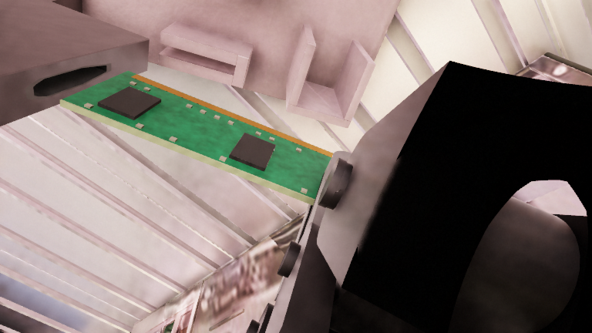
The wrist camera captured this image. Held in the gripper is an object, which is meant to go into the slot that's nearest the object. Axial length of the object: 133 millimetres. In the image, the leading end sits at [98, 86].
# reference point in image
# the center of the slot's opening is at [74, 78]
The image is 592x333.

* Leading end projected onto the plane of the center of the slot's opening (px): [33, 60]
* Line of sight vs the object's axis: 60°
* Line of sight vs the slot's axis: 52°
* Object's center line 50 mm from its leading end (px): [281, 159]
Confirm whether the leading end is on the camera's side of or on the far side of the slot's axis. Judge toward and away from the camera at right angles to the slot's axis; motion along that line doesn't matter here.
Camera's side
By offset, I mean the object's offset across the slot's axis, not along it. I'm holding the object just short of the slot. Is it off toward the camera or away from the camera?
It's off toward the camera.
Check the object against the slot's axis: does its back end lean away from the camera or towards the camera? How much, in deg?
Away, 5°
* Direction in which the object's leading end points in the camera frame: [-0.93, -0.37, -0.05]
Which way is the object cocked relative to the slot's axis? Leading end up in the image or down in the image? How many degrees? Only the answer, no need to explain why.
Up, 1°
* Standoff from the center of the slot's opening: 18.2 mm
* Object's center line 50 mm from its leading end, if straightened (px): [281, 157]
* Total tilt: 5°
